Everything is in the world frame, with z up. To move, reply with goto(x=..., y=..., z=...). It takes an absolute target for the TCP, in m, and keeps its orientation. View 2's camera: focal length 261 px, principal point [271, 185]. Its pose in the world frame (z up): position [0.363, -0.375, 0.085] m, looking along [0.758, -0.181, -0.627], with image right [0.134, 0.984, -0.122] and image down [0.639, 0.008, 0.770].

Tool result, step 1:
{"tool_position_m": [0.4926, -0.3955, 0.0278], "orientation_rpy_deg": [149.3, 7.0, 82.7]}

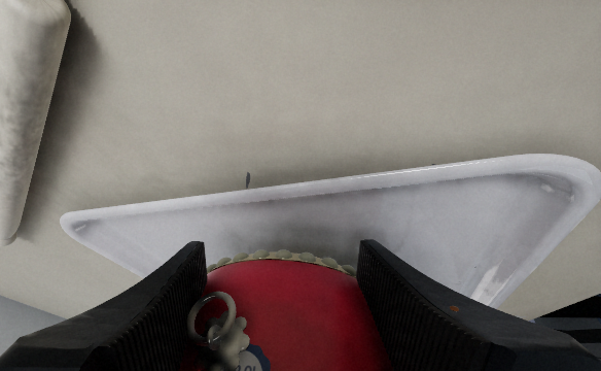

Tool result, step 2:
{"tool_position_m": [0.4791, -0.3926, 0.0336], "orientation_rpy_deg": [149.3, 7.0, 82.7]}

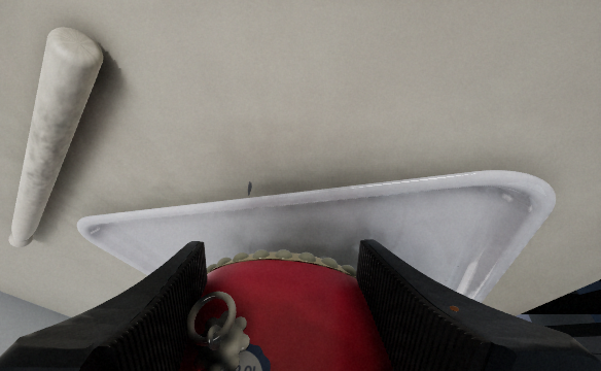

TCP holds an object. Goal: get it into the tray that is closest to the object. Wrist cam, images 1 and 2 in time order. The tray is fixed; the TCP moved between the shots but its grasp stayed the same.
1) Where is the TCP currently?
[0.4791, -0.3926, 0.0336]
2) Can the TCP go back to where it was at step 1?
goto(x=0.4926, y=-0.3955, z=0.0278)
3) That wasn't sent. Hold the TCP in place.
goto(x=0.4791, y=-0.3926, z=0.0336)
